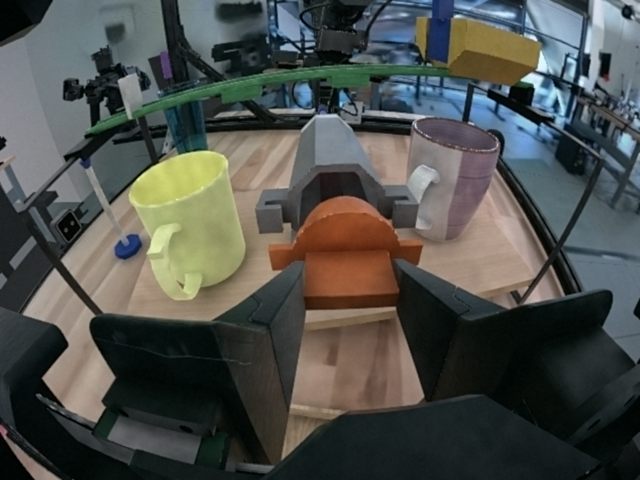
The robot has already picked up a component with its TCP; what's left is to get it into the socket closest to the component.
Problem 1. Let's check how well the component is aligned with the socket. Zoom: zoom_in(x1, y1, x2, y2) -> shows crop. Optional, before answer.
zoom_in(250, 120, 470, 340)
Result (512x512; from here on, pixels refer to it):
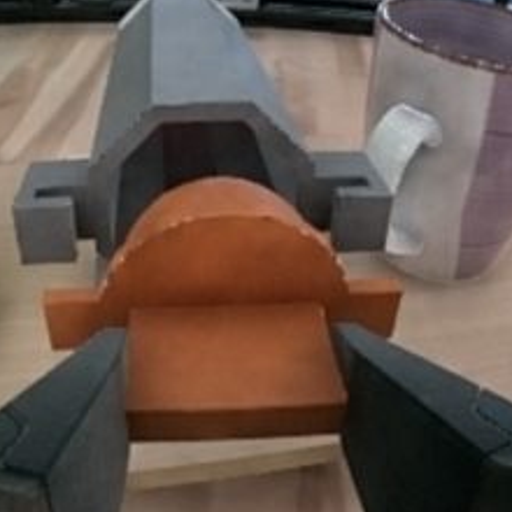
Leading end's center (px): (217, 253)
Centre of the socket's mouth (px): (203, 208)
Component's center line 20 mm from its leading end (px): (224, 315)
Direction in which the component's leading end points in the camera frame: [0.00, -0.60, 0.80]
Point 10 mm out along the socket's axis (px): (206, 232)
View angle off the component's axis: 35°
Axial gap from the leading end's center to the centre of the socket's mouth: 9.5 mm
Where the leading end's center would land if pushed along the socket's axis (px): (213, 230)
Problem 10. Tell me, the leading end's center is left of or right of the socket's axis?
Right
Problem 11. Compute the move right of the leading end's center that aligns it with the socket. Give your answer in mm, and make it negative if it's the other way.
-1.6
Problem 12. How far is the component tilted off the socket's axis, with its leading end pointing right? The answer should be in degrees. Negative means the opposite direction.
1
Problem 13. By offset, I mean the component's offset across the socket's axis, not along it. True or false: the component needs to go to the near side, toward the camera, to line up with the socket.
True
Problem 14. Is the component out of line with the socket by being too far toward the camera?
No
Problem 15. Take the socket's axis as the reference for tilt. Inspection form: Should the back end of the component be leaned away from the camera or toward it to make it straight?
The back end should be leaned 3° toward the camera.
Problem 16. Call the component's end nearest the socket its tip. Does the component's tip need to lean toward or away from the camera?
It needs to lean away from the camera.
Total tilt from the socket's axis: 3°
